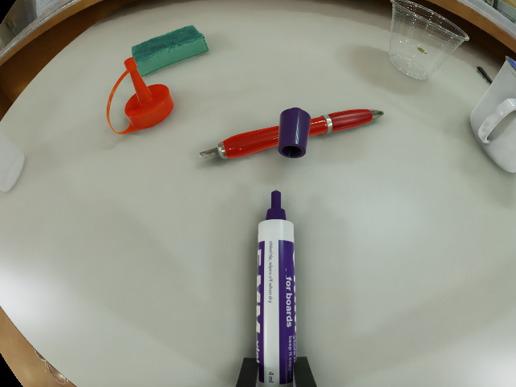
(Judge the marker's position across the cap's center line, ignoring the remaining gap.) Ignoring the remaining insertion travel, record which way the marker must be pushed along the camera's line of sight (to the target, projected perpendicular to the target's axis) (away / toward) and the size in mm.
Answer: Toward, 3.4 mm

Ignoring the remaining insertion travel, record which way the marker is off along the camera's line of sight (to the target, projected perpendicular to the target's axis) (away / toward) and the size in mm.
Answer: Away, 3.4 mm

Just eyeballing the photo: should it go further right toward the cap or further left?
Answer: It should go further right.

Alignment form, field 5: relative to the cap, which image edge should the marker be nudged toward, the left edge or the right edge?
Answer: Right edge

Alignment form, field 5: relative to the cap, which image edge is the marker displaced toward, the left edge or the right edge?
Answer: Left edge

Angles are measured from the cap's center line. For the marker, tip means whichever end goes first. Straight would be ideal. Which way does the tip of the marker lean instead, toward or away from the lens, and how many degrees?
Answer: Away from the lens, 6°

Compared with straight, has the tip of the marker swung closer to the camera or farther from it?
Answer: farther

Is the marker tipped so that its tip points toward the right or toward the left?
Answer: Its tip points toward the left.

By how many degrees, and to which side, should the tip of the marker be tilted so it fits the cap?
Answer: 7° to the right
